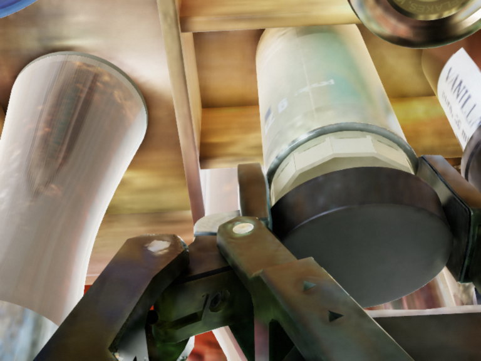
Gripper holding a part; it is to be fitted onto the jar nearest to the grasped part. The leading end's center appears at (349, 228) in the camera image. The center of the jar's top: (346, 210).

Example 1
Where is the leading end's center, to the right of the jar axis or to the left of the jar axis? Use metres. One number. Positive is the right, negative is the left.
-0.0003

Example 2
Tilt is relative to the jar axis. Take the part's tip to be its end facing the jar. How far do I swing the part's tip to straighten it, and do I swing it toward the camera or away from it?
8°, away from the camera

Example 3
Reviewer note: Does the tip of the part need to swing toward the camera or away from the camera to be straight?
The tip needs to swing 8° away from the camera.

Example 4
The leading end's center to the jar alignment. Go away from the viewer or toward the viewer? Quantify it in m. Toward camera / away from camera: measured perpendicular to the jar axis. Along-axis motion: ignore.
Away, 0.0026 m

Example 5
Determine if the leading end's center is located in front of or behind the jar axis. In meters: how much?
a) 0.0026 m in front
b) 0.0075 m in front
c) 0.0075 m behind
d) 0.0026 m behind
a
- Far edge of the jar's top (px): (358, 259)
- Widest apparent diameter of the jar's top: 150 px
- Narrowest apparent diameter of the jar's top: 107 px
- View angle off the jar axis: 44°
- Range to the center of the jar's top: 16.6 cm
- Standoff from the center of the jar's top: 0.0099 m
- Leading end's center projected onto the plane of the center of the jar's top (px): (344, 204)
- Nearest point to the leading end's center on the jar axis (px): (352, 234)
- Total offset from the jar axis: 0.0026 m
